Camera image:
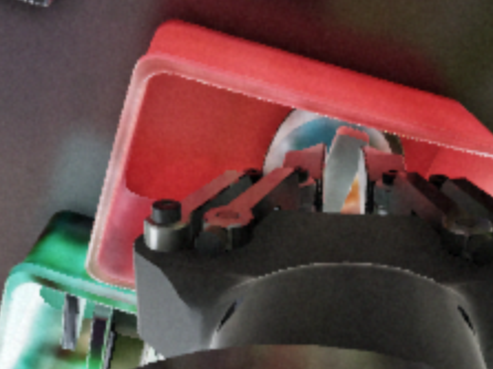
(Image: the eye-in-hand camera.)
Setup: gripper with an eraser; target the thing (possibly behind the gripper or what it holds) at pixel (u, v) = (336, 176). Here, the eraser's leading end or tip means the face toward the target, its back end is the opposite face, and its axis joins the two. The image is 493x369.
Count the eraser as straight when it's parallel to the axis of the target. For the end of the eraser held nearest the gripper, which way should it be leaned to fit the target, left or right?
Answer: right

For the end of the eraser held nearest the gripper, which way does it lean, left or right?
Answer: left

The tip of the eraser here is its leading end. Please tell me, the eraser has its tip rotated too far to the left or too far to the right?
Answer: Too far to the right.

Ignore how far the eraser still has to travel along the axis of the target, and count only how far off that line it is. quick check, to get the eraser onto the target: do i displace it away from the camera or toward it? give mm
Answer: away from the camera, 14.0 mm

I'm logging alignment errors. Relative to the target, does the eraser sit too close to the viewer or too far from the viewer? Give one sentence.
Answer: It sits too close to the viewer.

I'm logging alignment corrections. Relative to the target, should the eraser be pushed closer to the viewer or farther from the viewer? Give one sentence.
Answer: It should be pushed farther from the viewer.

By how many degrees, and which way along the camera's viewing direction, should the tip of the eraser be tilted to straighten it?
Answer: 9° toward the camera

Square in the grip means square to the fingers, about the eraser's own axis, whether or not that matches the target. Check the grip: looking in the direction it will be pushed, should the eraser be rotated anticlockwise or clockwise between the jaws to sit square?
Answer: It should be rotated anticlockwise between the jaws.

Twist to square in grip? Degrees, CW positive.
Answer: -18°
